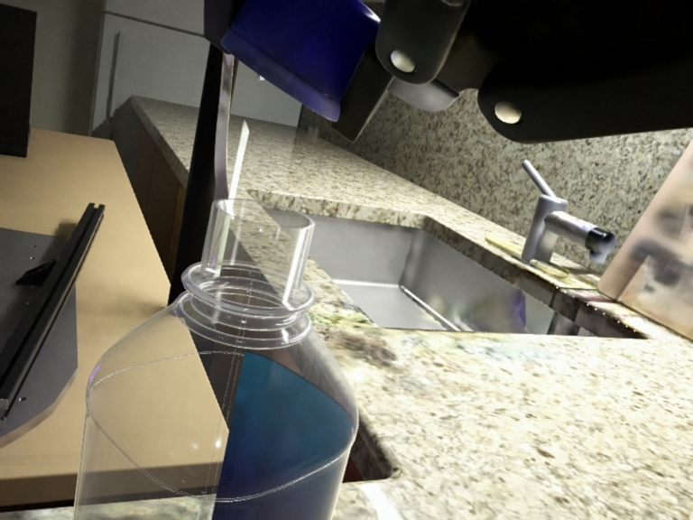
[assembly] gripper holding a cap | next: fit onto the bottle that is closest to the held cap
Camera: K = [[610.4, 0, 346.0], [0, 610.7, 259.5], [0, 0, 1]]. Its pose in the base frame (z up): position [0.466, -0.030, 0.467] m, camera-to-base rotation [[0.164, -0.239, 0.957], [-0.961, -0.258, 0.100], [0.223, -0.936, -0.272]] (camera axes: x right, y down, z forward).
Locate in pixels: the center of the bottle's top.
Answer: [264, 213]
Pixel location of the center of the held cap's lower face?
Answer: [280, 83]
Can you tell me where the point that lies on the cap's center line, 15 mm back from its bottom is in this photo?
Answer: [316, 24]
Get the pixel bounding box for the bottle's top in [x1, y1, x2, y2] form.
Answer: [211, 198, 315, 229]
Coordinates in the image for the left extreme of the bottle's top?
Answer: [211, 202]
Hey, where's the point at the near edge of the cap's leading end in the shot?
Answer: [277, 87]
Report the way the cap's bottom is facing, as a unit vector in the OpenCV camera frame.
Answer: [-0.56, 0.80, 0.24]
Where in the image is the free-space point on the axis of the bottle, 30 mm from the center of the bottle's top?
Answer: [288, 88]
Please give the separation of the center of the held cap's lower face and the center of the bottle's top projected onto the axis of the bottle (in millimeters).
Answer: 31
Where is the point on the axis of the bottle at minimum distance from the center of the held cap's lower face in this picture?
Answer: [289, 85]
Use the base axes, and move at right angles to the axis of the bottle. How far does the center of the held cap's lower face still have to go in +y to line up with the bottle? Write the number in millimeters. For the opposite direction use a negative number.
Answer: -1
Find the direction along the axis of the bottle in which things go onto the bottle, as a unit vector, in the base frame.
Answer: [0.00, 0.00, -1.00]
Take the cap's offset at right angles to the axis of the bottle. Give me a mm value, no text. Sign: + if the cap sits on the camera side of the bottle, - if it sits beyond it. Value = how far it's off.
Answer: 2
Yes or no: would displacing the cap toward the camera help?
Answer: No
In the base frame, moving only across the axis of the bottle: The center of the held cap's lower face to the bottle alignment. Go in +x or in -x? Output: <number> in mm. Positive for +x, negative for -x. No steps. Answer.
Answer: 2
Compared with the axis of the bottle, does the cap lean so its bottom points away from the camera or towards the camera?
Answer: away
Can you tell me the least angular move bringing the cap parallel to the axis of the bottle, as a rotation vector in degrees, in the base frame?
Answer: [-21, -3, 0]
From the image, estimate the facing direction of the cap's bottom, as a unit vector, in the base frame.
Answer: [-0.05, 0.35, -0.93]
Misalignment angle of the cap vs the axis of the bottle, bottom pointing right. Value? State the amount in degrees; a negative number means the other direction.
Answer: -21
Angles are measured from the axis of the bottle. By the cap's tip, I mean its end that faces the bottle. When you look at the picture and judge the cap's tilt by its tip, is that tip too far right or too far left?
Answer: The tip is too far left.
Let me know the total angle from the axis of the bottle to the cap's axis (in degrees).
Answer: 21
